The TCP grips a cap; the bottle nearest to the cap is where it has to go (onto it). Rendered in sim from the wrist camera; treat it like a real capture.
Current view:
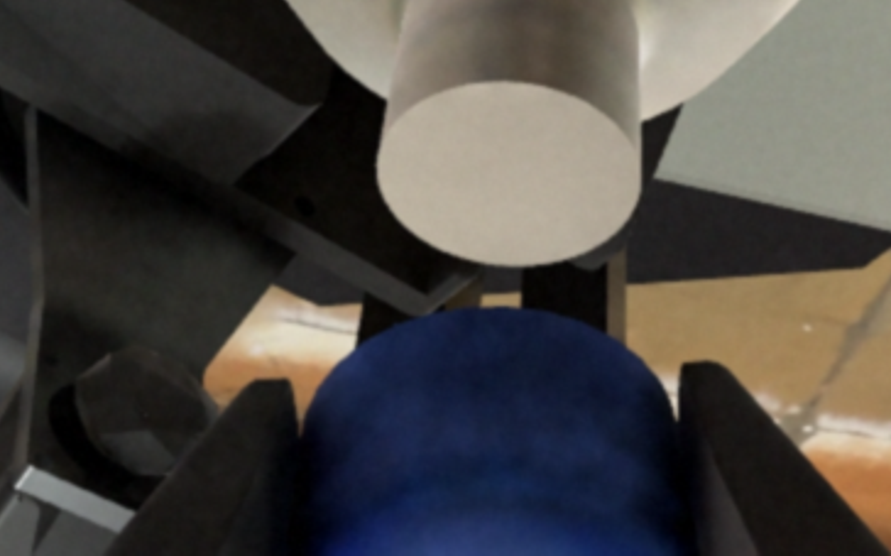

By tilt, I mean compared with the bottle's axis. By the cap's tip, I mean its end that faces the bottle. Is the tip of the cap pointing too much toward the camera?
No
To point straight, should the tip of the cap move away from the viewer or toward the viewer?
toward
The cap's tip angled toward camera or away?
away
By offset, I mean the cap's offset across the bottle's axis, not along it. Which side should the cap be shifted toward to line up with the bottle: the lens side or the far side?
the far side
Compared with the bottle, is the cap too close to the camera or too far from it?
Too close
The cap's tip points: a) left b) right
a
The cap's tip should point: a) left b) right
b
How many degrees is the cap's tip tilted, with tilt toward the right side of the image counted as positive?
-4°
